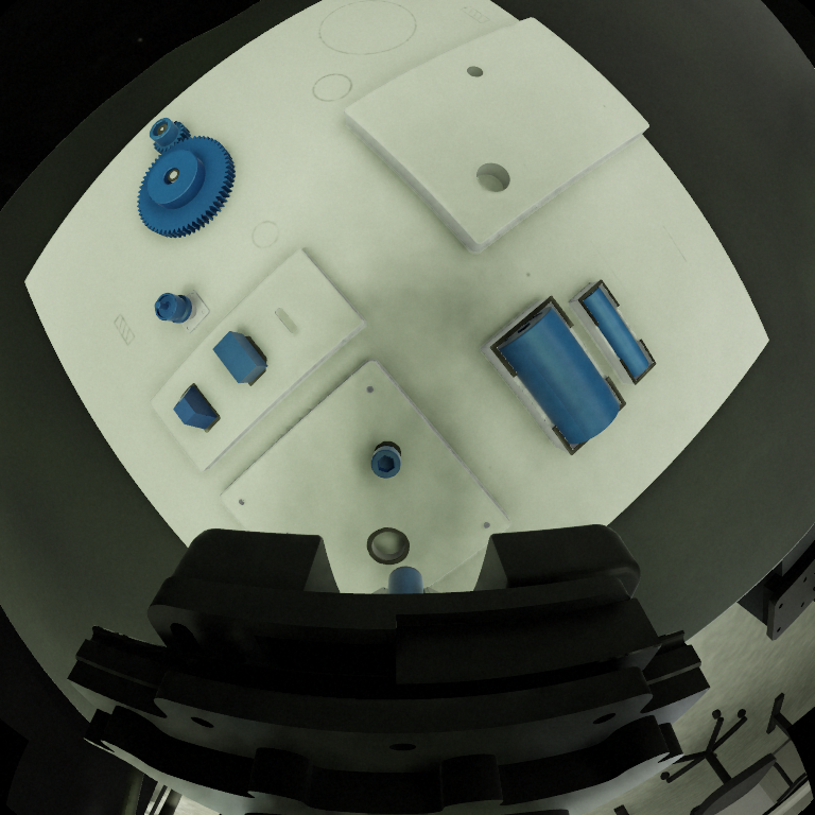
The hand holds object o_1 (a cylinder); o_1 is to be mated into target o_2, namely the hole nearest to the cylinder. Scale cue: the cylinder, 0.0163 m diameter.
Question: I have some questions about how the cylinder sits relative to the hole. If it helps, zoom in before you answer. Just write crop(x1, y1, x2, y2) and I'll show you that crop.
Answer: crop(340, 490, 470, 620)
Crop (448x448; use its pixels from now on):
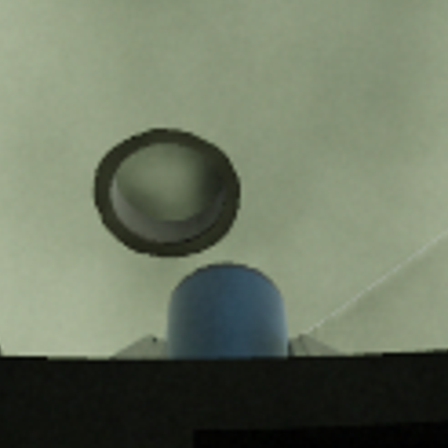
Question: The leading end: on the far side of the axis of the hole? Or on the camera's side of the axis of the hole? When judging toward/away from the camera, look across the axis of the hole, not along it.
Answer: Far side
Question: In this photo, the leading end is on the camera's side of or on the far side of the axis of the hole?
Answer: Far side
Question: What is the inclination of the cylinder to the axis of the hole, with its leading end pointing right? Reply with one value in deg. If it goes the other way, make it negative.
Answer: 0
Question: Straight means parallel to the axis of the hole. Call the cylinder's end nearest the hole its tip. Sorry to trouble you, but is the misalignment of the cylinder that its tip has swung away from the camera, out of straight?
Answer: Yes
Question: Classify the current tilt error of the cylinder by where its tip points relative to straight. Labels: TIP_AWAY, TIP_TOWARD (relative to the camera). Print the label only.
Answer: TIP_AWAY
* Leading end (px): [226, 313]
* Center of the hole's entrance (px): [167, 195]
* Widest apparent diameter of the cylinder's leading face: 119 px
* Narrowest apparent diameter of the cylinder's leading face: 103 px
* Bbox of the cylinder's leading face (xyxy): [167, 261, 285, 364]
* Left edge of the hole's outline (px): [110, 192]
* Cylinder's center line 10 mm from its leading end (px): [227, 347]
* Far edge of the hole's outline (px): [166, 244]
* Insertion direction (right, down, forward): [-0.01, -0.11, 0.99]
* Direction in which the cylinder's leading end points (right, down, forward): [-0.01, -0.02, 1.00]
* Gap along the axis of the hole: 20.7 mm
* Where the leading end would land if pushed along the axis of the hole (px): [225, 242]
